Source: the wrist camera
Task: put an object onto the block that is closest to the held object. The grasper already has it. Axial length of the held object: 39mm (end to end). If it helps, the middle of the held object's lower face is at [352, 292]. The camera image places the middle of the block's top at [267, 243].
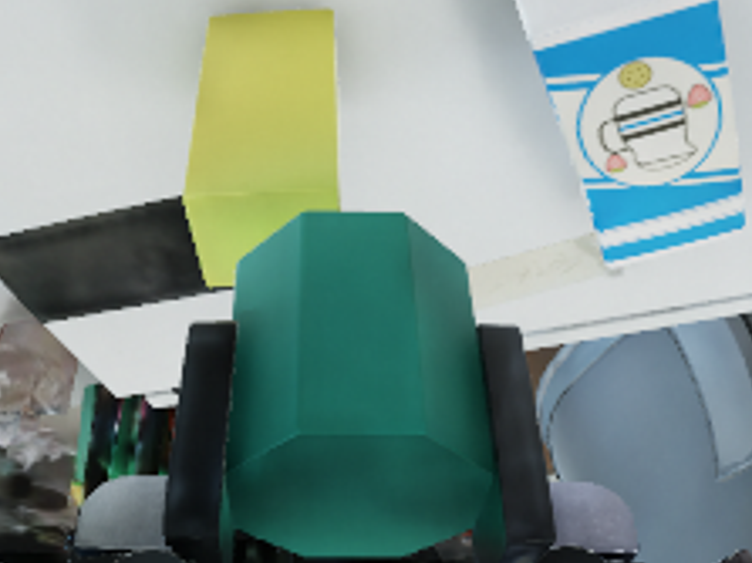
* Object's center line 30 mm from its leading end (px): [356, 447]
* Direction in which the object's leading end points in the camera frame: [0.01, -0.78, 0.62]
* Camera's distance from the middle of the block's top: 16.7 cm
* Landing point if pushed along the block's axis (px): [348, 187]
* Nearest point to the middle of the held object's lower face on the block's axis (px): [263, 344]
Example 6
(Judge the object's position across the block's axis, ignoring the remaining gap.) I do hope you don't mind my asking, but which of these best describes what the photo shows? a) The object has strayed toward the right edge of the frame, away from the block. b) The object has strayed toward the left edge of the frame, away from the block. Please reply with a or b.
a
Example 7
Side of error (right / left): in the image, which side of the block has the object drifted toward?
Right
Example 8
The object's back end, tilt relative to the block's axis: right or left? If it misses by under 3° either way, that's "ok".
ok
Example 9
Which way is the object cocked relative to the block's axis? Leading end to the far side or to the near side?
Far side
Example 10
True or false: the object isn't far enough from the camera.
True
